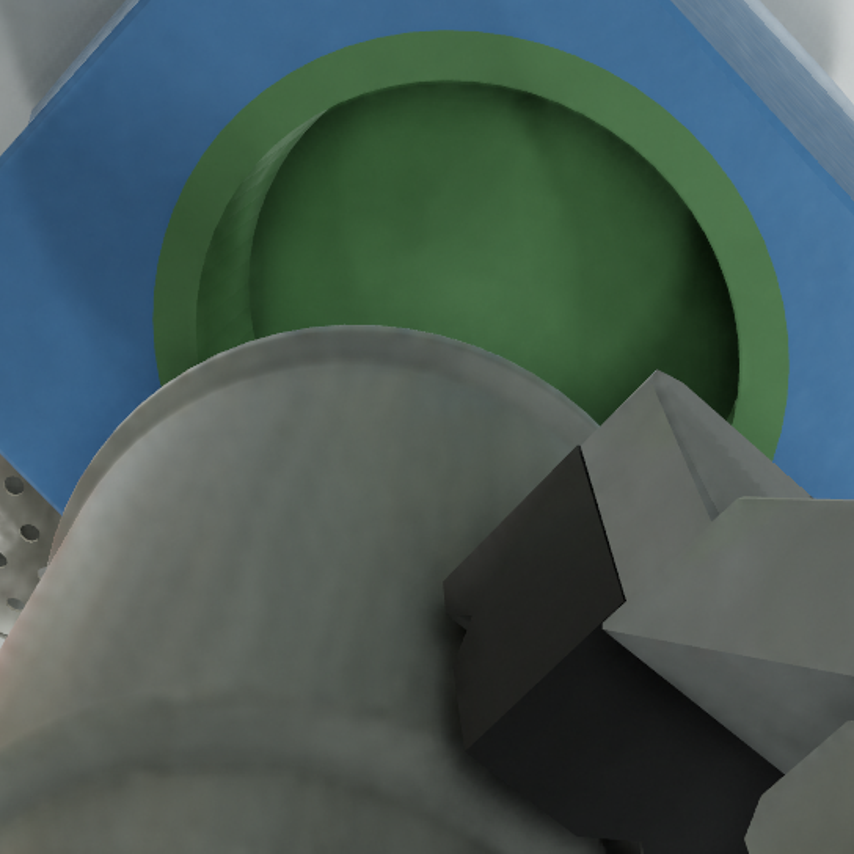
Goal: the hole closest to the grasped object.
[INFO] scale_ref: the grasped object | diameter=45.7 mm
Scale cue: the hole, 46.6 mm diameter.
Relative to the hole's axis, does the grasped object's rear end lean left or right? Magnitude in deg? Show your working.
Leading end at [365, 629]
20 mm back along its center line: [333, 764]
If it were straight, that would be at [278, 777]
The difference has a component of 54.8 px right
At about 15.68 px/mm, that's 54.8 / 15.68 = 3.5 mm
Its rear end leans asin(3.5 / 20) = 10° that way, so its leading end points left
Answer: 10 degrees right
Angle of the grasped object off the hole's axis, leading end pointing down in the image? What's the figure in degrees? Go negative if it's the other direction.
3
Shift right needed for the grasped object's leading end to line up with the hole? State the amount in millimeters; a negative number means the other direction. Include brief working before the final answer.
Leading end at [365, 629], hole at [458, 358]
Gap along the axis ≈ 27.9 mm
Pushed straight in, it lands at [453, 482]
Its miss has a component of 4.6 px left
Scale that way ≈ 11.5 px/mm
Offset = 4.6 / 11.5 = 0.4 mm
Answer: 0.4
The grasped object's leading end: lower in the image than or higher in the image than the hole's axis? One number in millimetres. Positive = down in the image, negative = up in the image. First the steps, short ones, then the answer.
Leading end at [365, 629], hole at [458, 358]
Gap along the axis ≈ 27.9 mm
Pushed straight in, it lands at [453, 482]
Its miss has a component of 124.1 px down in the image
Scale that way ≈ 10.98 px/mm
Offset = 124.1 / 10.98 = 11.3 mm
Answer: 11.3
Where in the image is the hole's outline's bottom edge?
[457, 608]
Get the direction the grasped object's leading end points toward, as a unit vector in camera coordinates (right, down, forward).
[0.06, -0.29, 0.95]
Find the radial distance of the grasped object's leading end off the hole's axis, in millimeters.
11.3
